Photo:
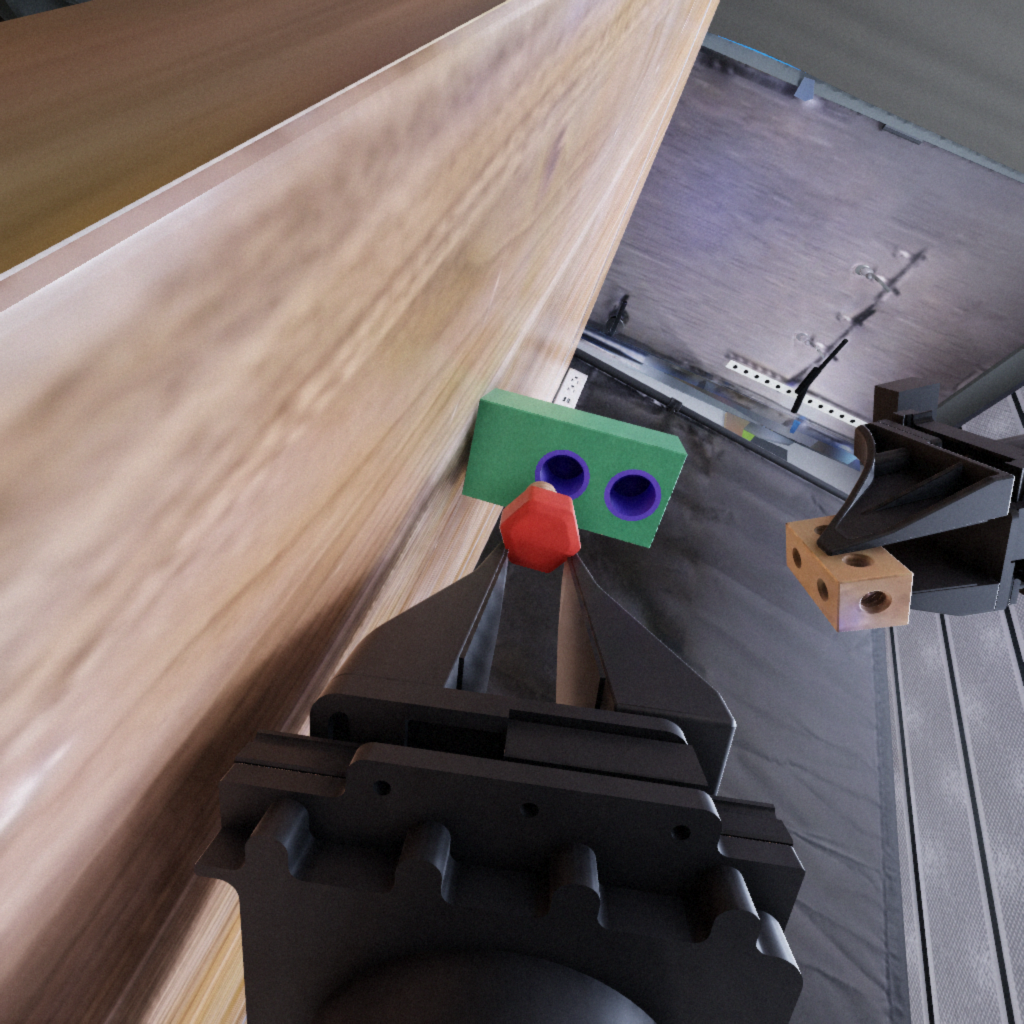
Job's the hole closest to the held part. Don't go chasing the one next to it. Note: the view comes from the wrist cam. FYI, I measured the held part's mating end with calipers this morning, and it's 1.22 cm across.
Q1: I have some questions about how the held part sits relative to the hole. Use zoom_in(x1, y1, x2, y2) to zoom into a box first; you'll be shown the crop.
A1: zoom_in(460, 420, 610, 570)
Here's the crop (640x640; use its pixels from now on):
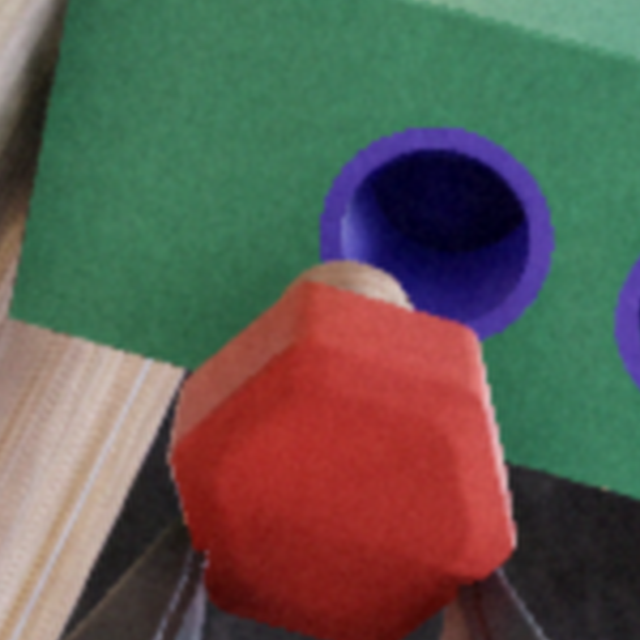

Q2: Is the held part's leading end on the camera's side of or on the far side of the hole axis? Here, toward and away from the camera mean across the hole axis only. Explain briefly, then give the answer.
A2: Leading end at [343, 321], hole at [435, 239]
Gap along the axis ≈ 7.2 mm
Pushed straight in, it lands at [354, 293]
Its miss has a component of 75.8 px away from the camera
Scale that way ≈ 10.45 px/mm
Offset = 75.8 / 10.45 = 7.3 mm
So: far side

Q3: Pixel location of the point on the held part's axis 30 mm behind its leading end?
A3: [342, 480]

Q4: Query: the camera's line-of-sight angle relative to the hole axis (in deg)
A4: 20 degrees

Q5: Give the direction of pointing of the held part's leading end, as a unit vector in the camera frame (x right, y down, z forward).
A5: [0.06, -0.42, 0.90]

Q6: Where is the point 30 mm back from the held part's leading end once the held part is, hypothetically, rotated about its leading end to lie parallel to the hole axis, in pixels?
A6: [289, 468]

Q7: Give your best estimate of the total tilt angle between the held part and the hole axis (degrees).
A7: 8 degrees
